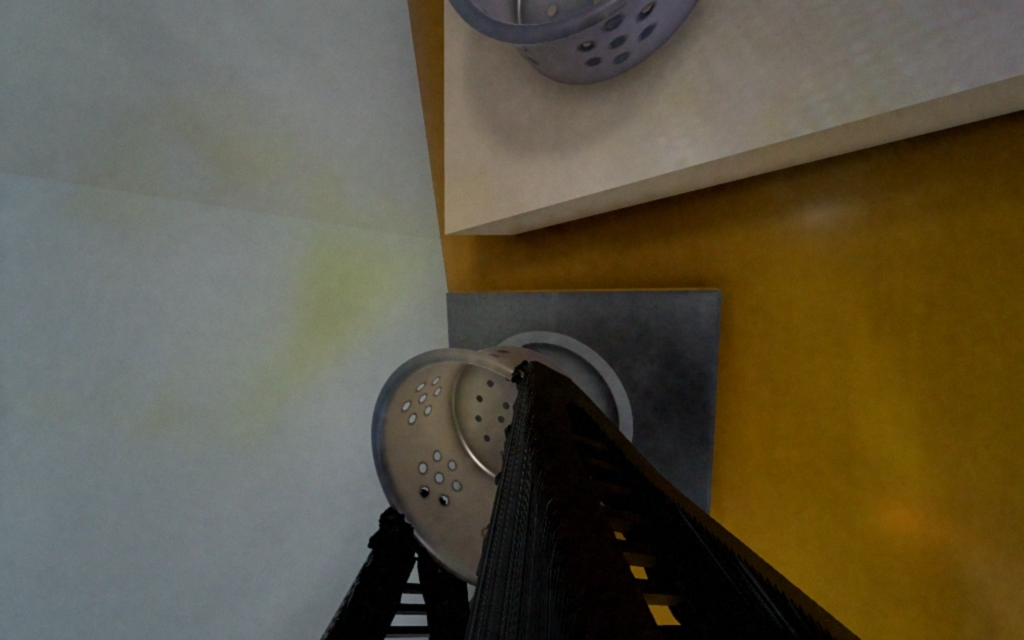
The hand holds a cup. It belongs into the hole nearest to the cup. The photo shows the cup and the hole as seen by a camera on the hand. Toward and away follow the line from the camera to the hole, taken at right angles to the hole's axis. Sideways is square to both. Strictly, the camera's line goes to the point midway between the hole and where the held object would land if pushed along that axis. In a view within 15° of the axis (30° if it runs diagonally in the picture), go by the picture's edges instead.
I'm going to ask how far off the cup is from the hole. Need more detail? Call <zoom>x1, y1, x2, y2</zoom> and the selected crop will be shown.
<zoom>370, 280, 690, 600</zoom>
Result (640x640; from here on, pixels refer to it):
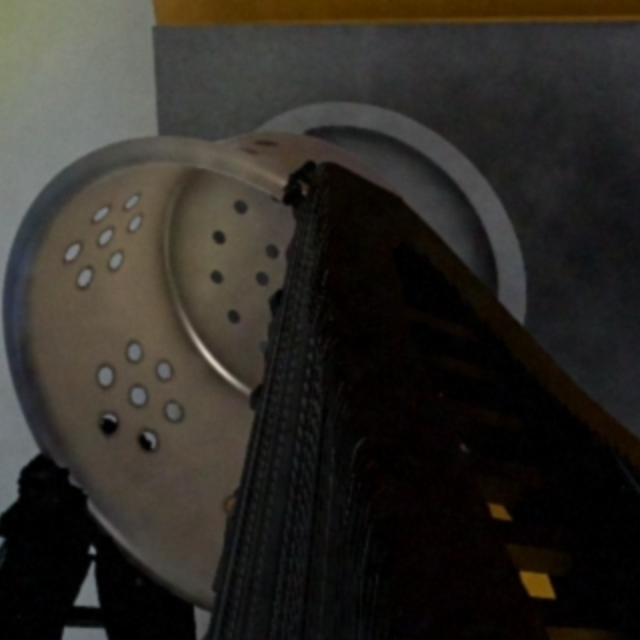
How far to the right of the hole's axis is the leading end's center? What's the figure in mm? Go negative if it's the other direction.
-6.3
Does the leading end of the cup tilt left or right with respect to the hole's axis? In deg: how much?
3° left
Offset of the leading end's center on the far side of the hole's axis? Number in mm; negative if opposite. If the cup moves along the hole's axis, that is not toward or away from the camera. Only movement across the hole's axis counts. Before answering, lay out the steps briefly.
Leading end at (293, 278), hole at (348, 266)
Gap along the axis ≈ 28.5 mm
Pushed straight in, it lands at (346, 229)
Its miss has a component of 23.9 px to the near side
Scale that way ≈ 3.71 px/mm
Offset = 23.9 / 3.71 = 6.4 mm
So: -6.4
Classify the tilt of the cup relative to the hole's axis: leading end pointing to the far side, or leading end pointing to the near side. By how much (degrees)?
0°
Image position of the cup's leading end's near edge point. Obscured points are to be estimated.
(391, 178)
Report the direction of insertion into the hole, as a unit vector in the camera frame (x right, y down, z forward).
[0.45, -0.12, 0.89]
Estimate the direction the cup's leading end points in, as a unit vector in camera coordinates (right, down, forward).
[0.41, -0.17, 0.90]
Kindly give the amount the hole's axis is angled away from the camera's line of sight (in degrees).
31
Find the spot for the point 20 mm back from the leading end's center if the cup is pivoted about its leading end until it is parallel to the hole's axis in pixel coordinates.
(240, 327)
